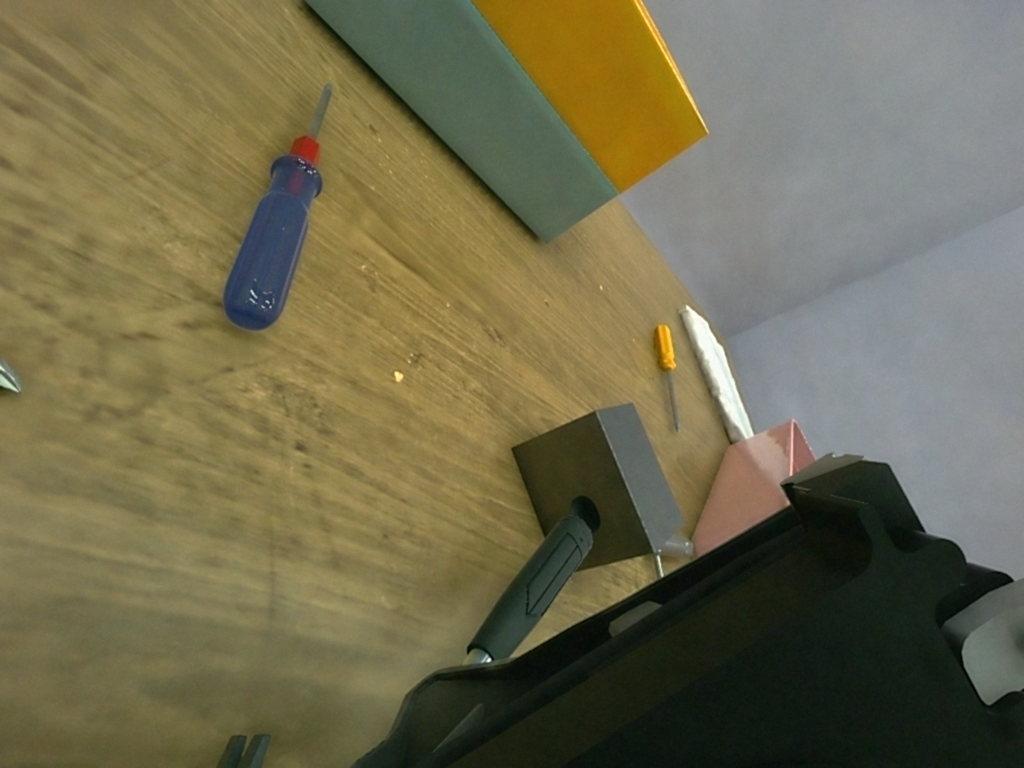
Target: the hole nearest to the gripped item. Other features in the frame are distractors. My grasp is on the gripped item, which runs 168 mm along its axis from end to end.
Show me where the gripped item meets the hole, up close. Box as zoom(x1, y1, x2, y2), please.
zoom(500, 440, 700, 640)
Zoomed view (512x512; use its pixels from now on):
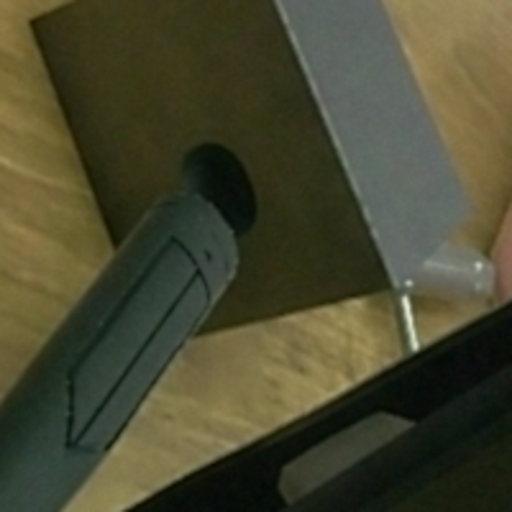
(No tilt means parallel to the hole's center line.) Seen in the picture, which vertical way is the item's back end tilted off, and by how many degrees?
Down, 12°
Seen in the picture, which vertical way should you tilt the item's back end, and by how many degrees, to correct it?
Up, 12°
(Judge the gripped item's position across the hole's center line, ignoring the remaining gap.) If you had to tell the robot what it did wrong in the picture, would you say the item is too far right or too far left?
I'd say it's too far right.
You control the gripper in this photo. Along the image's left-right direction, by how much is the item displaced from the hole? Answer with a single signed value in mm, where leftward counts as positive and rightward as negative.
-6.7 mm
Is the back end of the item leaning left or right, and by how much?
Right, 4°
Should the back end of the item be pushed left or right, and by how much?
Left, 4°
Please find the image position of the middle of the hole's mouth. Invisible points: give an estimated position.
(218, 191)
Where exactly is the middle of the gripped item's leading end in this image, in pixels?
(197, 233)
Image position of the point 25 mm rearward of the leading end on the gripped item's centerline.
(140, 310)
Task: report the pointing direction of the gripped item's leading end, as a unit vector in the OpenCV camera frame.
[0.49, -0.25, 0.84]
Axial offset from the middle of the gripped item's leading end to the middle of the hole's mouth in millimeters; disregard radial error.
22.9 mm
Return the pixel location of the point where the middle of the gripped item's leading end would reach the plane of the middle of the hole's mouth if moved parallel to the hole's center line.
(249, 200)
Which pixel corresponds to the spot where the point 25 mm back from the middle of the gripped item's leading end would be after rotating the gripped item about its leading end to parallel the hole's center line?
(130, 278)
